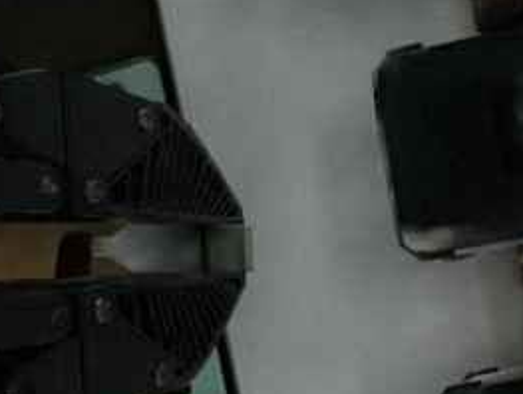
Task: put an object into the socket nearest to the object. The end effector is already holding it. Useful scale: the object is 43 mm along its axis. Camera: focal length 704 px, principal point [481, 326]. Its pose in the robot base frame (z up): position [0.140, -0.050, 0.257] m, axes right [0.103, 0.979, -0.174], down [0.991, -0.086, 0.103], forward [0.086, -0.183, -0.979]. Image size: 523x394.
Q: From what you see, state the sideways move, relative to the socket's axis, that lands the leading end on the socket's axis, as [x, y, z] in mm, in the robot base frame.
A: [6.3, -2.3, 4.3]
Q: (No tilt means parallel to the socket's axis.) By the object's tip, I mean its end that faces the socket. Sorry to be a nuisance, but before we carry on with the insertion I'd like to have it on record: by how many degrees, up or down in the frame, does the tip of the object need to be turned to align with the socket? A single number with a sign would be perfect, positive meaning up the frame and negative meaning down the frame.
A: +13.2°
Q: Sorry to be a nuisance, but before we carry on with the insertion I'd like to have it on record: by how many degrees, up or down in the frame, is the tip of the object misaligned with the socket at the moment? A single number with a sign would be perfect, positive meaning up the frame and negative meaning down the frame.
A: -13.2°
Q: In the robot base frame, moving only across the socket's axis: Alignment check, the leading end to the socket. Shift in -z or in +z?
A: +z
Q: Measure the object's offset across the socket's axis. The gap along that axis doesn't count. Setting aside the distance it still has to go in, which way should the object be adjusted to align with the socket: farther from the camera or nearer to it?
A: Nearer
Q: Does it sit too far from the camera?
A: Yes.
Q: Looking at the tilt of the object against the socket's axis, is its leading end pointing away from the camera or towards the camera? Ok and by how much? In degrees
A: 0.2° towards
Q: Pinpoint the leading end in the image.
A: [96, 247]
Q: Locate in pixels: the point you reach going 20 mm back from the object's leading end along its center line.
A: [166, 248]
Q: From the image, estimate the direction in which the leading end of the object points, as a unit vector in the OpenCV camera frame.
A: [-0.99, -0.03, 0.12]
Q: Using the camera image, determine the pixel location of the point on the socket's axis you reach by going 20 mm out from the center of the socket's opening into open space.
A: [140, 288]
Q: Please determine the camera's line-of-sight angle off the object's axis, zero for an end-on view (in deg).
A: 54.3
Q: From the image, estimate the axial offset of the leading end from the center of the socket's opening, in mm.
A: 2.4
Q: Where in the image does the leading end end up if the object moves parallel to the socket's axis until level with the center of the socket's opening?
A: [88, 244]
